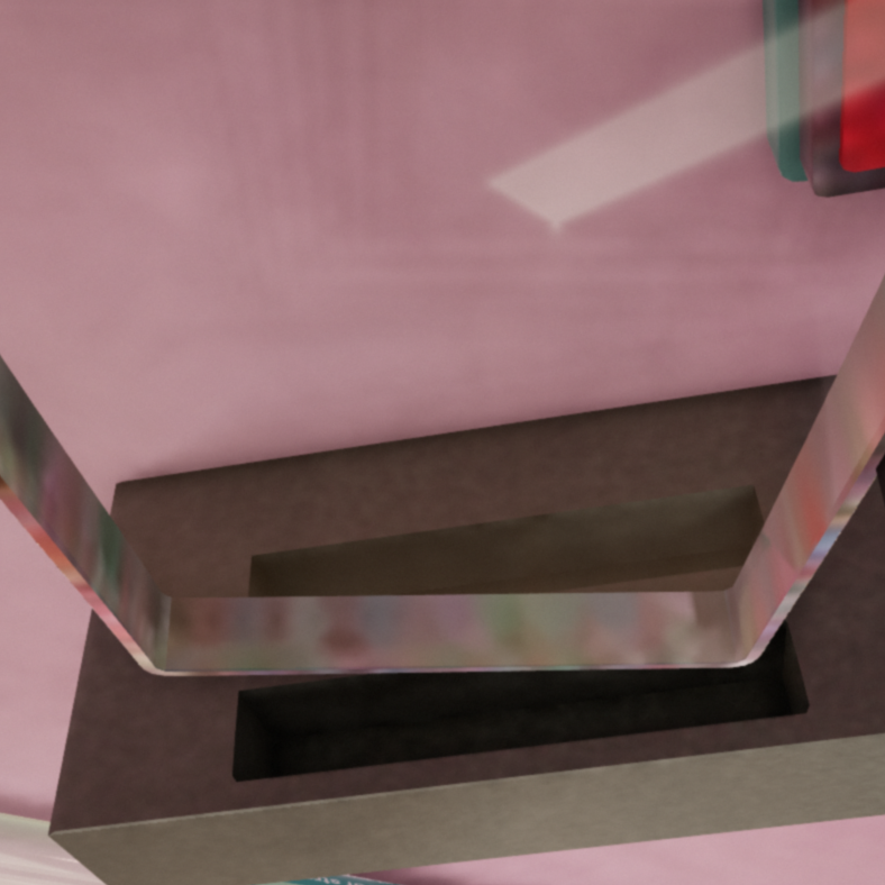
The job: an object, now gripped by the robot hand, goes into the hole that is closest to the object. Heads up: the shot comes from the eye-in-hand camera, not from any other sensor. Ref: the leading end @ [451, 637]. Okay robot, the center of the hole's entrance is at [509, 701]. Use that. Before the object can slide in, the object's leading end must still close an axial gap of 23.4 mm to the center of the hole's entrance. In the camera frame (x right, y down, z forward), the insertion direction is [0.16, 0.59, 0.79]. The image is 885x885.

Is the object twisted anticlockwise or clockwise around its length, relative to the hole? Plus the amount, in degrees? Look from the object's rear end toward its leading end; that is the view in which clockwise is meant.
clockwise, 2°

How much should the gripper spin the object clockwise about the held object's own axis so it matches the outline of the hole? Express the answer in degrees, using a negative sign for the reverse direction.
-2
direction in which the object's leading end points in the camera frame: [-0.04, 0.44, 0.90]
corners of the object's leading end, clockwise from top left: [155, 604], [740, 597], [750, 669], [147, 678]
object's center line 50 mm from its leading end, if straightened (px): [349, 353]
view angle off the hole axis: 30°

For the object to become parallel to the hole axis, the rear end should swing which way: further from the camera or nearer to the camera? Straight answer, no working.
further

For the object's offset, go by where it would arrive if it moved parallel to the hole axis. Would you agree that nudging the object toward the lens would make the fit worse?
Yes

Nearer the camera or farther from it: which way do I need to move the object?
Farther from it.
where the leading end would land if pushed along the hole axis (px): [482, 723]
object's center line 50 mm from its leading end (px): [458, 431]

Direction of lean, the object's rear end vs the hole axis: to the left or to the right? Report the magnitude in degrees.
right, 8°

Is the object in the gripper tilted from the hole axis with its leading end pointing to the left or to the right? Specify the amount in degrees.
left, 8°
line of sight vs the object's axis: 21°
